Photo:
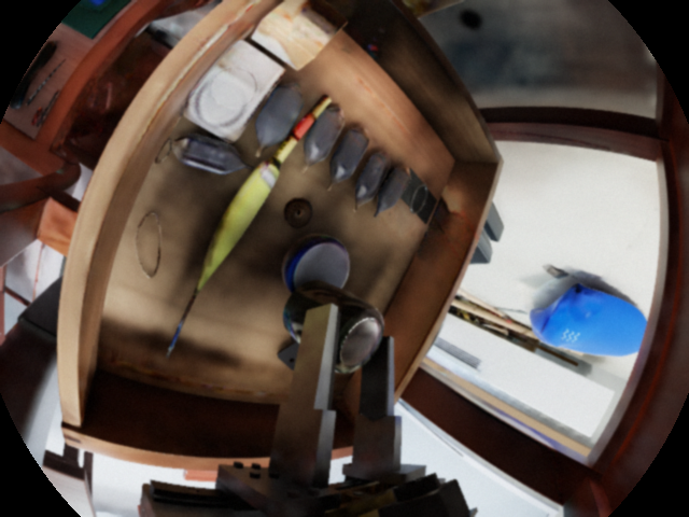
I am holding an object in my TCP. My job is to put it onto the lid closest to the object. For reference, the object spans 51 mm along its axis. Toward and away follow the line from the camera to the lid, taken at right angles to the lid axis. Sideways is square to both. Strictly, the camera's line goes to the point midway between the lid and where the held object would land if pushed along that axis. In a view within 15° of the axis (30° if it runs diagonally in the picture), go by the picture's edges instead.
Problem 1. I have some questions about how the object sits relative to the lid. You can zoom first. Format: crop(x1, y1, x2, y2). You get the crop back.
crop(180, 170, 400, 390)
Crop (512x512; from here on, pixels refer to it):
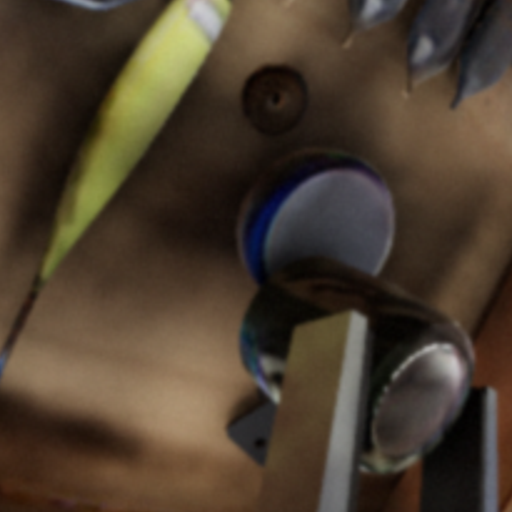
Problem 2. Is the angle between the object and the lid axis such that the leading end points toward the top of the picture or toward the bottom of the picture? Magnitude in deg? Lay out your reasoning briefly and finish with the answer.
Leading end at (297, 321)
50 mm back along its center line: (422, 392)
If it were straight, that would be at (409, 418)
The difference has a component of 28.5 px toward the top of the picture
At about 4.83 px/mm, that's 28.5 / 4.83 = 5.9 mm
Its rear end leans asin(5.9 / 50) = 7° that way, so its leading end points toward the bottom of the picture
So: down, 7°
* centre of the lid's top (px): (330, 238)
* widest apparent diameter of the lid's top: 161 px
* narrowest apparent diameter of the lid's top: 131 px
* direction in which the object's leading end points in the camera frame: [-0.62, -0.15, 0.77]
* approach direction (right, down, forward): [-0.57, -0.26, 0.78]
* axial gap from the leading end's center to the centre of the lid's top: 4.4 mm
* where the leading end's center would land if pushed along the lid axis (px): (290, 314)
